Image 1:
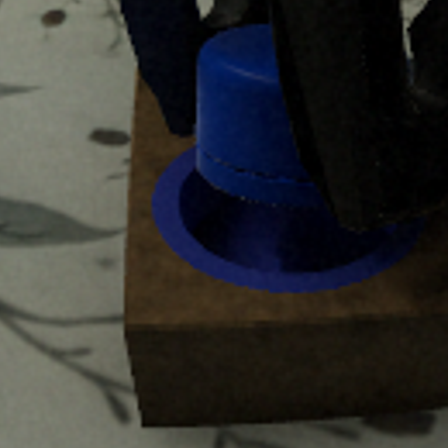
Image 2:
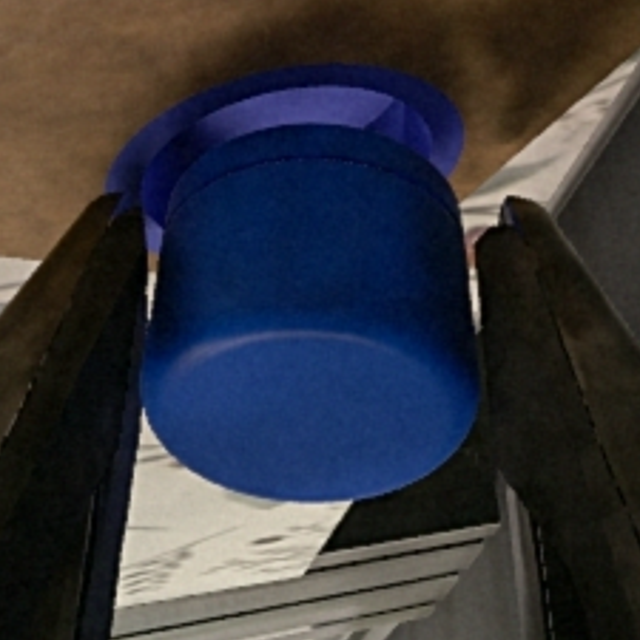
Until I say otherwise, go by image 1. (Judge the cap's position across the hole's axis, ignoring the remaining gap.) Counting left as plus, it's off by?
-2 mm

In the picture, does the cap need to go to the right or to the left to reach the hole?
It needs to go to the left.

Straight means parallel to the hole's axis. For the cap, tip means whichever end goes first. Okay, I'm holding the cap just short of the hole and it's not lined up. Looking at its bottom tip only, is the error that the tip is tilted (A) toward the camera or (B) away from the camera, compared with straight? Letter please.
A
